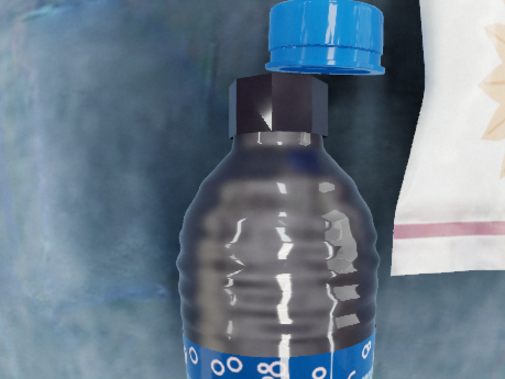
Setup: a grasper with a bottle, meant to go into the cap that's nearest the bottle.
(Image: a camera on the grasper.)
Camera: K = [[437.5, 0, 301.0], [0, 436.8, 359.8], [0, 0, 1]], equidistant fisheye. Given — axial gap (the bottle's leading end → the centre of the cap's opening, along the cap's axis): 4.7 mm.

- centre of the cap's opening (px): [325, 70]
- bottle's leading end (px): [277, 84]
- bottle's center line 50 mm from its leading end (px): [278, 263]
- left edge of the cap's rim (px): [278, 69]
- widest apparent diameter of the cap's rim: 91 px
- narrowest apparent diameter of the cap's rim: 7 px
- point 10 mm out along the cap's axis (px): [324, 104]
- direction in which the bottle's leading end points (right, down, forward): [0.00, -0.92, -0.39]
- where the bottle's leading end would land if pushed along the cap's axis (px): [278, 68]
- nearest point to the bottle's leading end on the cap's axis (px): [324, 86]
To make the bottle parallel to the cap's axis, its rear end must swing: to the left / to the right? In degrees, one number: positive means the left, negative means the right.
+1
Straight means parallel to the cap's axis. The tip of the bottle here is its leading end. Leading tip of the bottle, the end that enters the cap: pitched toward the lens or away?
Away
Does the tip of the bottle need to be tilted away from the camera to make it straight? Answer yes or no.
no
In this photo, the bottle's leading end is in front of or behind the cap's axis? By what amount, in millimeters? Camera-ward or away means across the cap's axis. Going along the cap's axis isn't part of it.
Can't tell exactly from this view: probably between 17 mm in front and 3 mm in front. I'd look again from closer, or from another side.
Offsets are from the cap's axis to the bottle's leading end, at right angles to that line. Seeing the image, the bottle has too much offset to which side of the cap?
The left
